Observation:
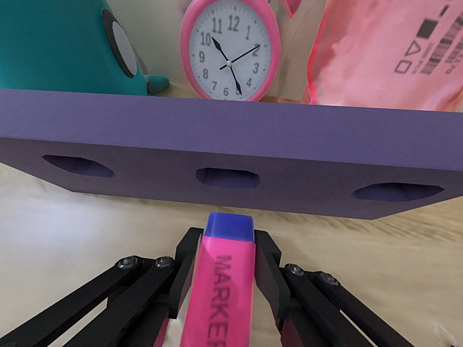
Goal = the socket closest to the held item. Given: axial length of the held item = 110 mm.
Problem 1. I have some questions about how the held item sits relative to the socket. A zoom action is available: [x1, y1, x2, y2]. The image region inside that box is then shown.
[70, 87, 330, 347]
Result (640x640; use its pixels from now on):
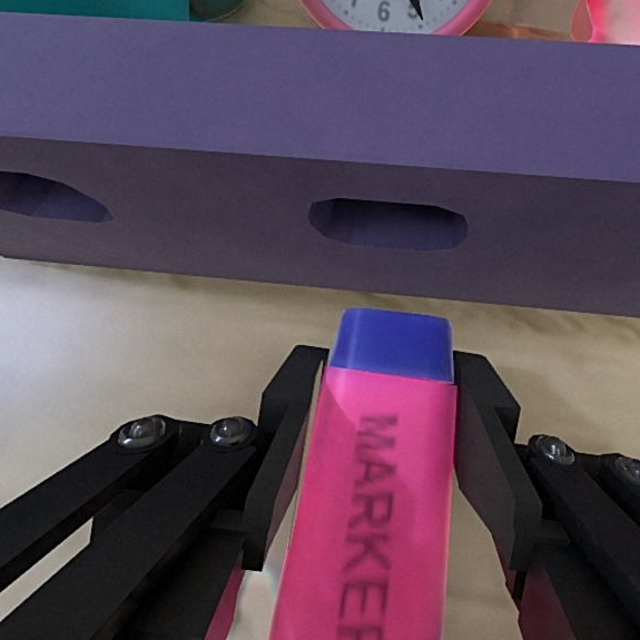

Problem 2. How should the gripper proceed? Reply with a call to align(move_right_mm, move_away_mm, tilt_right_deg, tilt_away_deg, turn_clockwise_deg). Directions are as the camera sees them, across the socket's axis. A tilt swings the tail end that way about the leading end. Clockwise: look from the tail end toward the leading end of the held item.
align(-3.7, -18.8, 1, -3, 0)

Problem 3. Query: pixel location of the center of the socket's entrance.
(387, 227)

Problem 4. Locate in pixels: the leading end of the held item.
(396, 317)

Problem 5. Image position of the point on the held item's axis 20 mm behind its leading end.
(384, 427)

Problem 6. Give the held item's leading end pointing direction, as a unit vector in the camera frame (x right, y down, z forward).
[0.11, -0.88, 0.46]

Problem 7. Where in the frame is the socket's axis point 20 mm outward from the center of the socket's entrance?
(373, 342)

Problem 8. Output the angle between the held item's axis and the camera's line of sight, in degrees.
79

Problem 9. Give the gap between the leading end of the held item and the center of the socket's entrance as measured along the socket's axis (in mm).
11.3

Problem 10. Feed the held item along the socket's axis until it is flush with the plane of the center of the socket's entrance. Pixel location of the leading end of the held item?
(401, 267)
